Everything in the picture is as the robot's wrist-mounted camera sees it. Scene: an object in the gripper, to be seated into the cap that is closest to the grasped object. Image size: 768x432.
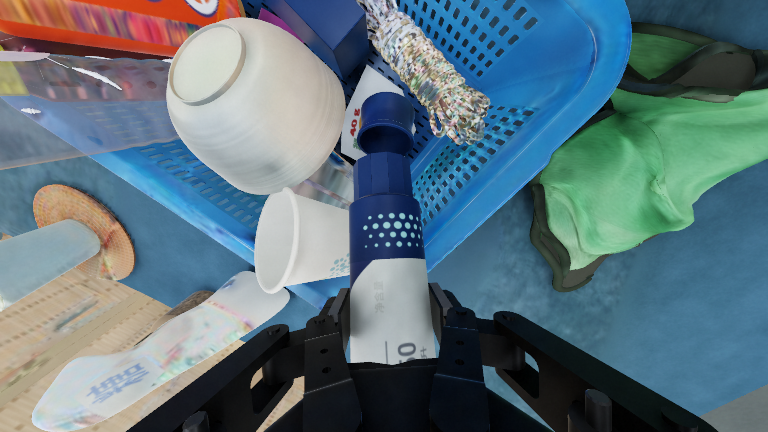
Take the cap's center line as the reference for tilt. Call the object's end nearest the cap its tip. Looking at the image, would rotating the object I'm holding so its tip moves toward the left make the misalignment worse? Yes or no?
Yes
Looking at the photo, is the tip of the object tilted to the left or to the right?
To the left.
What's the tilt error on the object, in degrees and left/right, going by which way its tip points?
7° left
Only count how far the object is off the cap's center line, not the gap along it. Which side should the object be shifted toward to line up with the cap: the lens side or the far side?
the far side
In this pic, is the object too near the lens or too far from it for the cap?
Too near
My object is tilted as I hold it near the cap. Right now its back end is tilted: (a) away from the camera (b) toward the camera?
a
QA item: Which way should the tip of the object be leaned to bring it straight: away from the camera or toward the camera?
The tip should be leaned 3° away from the camera.
